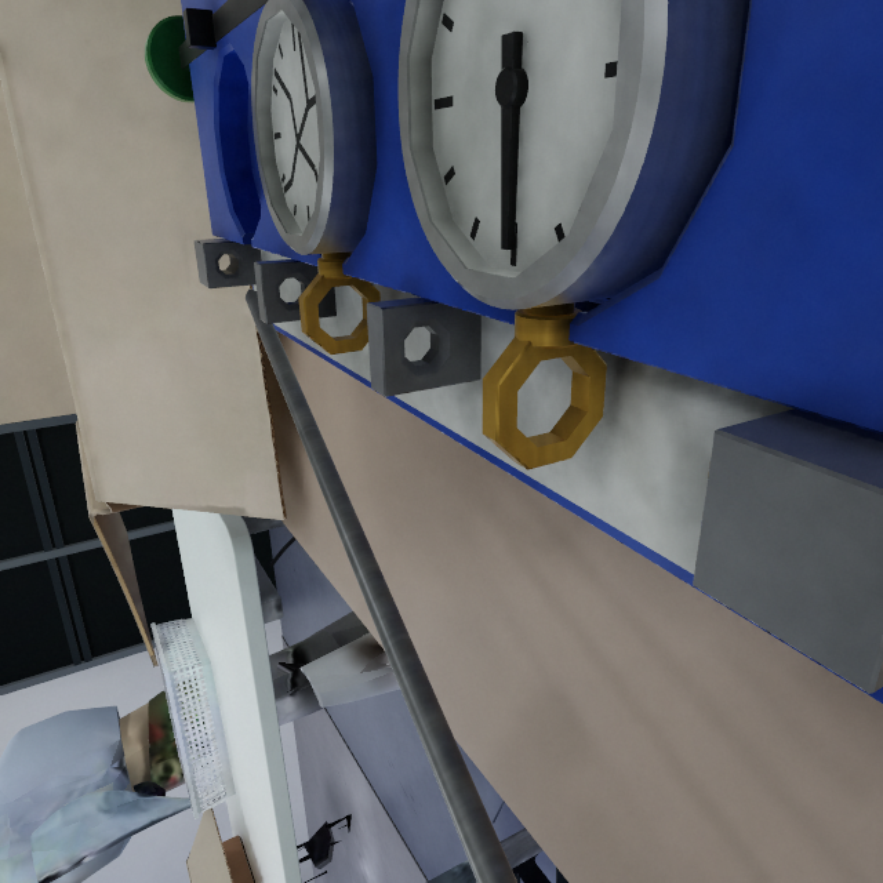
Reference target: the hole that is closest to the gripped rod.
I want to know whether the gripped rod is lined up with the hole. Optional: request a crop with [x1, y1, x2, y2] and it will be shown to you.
[180, 230, 320, 370]
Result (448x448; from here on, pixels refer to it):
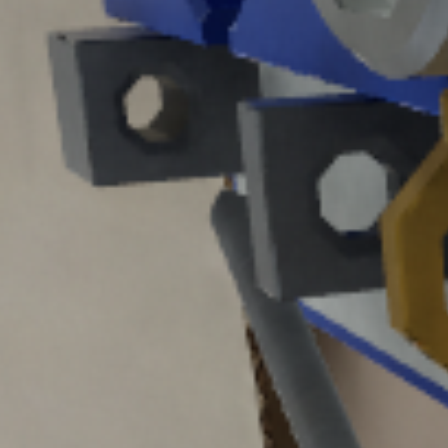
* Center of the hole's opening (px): x=160, y=109
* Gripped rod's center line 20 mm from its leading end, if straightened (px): x=279, y=222

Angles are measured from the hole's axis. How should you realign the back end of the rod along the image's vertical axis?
Tilt it up
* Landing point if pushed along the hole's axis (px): x=197, y=180

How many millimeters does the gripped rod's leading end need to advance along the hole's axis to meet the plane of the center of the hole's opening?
Can't tell exactly from nearly end-on: probably 0 to 21 mm. A look from the side would help.

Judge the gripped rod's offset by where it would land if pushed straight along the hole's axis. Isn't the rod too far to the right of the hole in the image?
Yes
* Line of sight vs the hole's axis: 14 degrees
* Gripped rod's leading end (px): x=226, y=195

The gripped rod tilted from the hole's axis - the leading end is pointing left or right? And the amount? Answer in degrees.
5 degrees right
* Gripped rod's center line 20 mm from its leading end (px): x=262, y=284

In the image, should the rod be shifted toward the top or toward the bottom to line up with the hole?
Toward the top

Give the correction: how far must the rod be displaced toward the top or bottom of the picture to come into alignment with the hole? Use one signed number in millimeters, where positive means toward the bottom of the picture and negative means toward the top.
-7.6 mm
